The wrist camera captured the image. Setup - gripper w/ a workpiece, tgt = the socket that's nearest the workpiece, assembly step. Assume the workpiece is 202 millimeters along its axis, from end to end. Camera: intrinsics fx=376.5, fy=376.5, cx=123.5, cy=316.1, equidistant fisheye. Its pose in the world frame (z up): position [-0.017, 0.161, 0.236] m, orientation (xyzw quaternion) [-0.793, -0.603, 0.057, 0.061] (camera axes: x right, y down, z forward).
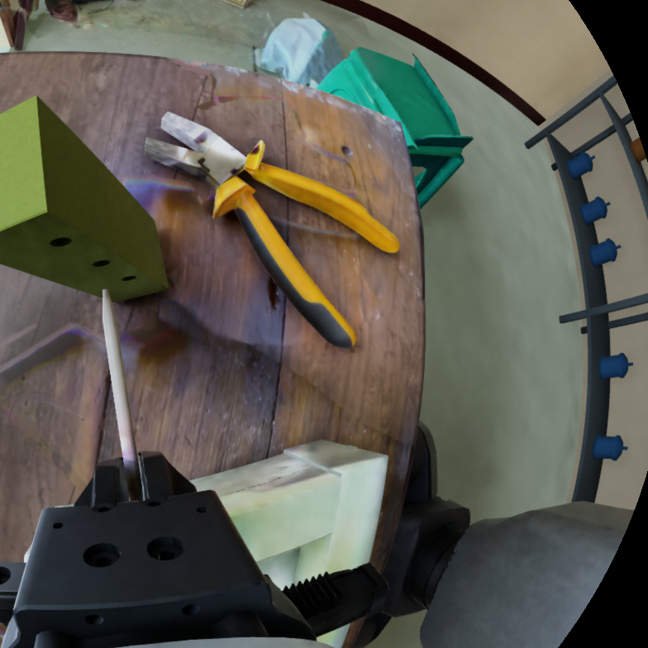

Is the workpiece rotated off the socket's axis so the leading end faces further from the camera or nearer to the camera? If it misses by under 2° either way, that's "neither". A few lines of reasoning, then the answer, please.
If it were straight, the workpiece would be seen about 76° from end-on
It's seen about 71° from end-on
Its rear end leans 76 - 71 = 5° nearer to the camera, so its leading end points further from the camera
So: further
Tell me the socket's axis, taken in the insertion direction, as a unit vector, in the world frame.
[-1.00, 0.10, 0.00]
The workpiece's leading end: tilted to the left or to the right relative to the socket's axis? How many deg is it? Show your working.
Leading end at (105, 289)
50 mm back along its center line: (124, 412)
If it were straight, that would be at (126, 412)
The difference has a component of 1.6 px to the left
At about 2.57 px/mm, that's 1.6 / 2.57 = 0.6 mm
Its rear end leans asin(0.6 / 50) = 1° that way, so its leading end points to the right
So: 1° right
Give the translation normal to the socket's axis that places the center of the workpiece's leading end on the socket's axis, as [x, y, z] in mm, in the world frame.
[0.0, 0.1, -1.6]
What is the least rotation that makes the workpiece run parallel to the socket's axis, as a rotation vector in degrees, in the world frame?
[0, 4, 1]
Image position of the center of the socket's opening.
(101, 263)
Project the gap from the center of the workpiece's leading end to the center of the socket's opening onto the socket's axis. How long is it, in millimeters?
11.9 mm
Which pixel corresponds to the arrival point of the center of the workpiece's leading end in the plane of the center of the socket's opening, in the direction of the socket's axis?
(100, 262)
